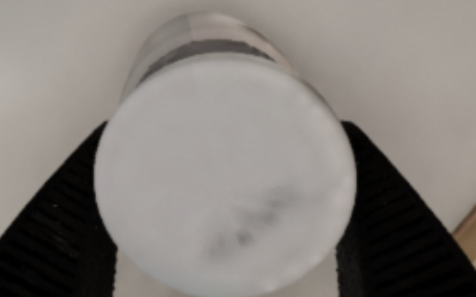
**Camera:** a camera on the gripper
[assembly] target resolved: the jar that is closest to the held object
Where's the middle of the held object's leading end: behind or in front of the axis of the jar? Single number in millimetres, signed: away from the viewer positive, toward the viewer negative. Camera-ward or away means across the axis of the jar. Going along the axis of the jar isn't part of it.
2
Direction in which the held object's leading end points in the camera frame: [0.09, -0.41, 0.91]
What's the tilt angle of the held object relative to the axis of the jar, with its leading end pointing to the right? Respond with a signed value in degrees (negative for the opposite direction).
7.5
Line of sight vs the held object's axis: 23.2°
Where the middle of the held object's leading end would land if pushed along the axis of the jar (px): (216,146)
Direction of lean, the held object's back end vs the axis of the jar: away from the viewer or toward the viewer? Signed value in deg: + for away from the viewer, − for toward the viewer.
-4.8
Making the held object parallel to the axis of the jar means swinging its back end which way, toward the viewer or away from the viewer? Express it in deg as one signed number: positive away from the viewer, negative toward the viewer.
4.8
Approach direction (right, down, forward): [-0.06, -0.45, 0.89]
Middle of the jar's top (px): (216,139)
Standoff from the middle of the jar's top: 20 mm
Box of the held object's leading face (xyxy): [104, 51, 348, 277]
